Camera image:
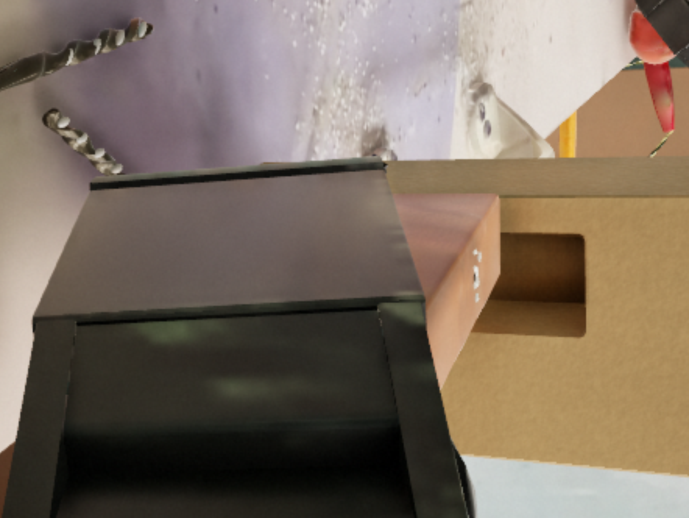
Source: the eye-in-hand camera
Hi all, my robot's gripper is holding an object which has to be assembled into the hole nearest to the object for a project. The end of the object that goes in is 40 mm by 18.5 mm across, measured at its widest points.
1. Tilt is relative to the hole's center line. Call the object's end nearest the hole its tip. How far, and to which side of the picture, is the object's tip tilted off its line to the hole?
6° to the left
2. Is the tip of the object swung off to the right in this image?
No.
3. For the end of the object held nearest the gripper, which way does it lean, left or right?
right
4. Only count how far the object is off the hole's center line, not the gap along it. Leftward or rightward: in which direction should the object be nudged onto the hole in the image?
Rightward
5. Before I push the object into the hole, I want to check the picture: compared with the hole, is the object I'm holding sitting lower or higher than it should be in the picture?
higher
